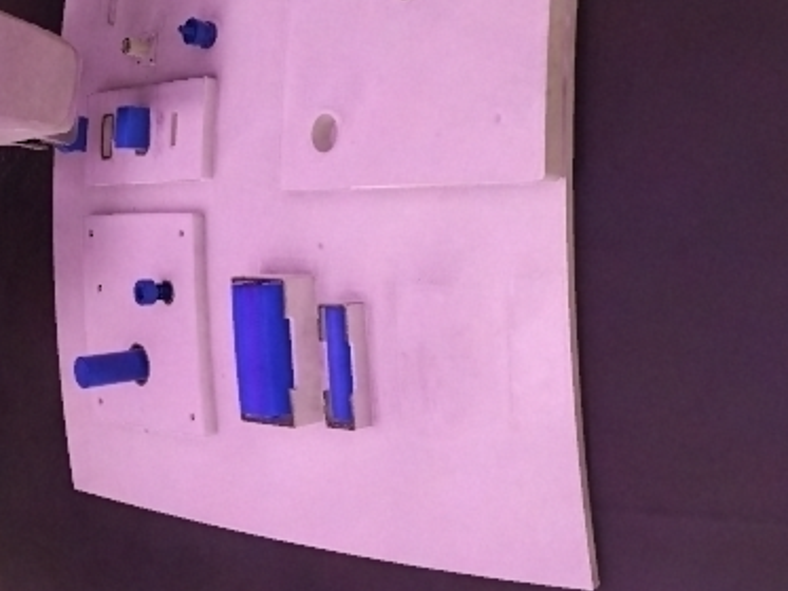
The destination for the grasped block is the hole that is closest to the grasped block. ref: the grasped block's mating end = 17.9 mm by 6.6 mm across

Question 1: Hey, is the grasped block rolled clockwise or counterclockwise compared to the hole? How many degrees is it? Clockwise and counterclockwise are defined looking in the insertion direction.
Hard to tell from this view: probably between 8 deg clockwise and 21 deg counterclockwise. A closer look or another angle would help.
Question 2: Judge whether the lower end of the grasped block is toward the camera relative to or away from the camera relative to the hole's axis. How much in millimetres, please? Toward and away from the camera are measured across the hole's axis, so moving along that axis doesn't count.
Can't tell exactly from this view: probably between 3.0 mm toward and 7.0 mm away. A closer look or another angle would help.
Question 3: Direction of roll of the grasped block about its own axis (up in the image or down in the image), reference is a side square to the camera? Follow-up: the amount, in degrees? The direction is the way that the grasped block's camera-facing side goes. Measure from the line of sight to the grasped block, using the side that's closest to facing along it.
Can't tell exactly from this view: probably between 28 deg up and 1 deg down. A closer look or another angle would help.
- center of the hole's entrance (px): (107,136)
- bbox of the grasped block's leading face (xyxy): [80, 117, 88, 153]
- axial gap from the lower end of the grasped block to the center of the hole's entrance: 16.5 mm
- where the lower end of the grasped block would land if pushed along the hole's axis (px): (106,137)
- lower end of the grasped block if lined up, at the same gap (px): (84,134)
